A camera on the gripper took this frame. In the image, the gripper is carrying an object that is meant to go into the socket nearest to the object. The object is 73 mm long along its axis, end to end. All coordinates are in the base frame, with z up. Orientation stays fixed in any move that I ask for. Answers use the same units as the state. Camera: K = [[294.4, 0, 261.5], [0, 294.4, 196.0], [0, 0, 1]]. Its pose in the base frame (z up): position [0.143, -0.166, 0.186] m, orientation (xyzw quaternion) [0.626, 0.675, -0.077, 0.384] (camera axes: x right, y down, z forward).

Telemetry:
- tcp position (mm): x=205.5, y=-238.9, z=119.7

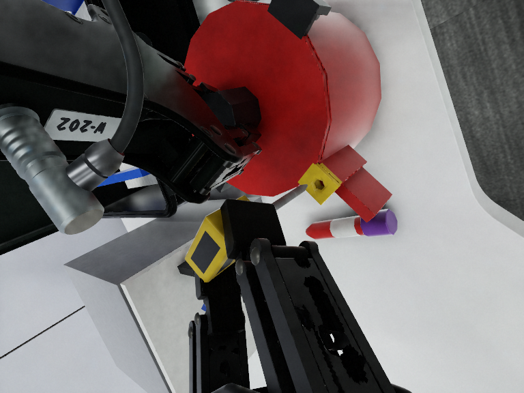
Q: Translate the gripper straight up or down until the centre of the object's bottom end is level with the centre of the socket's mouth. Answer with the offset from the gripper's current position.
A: x=0.0, y=0.0, z=-14.3
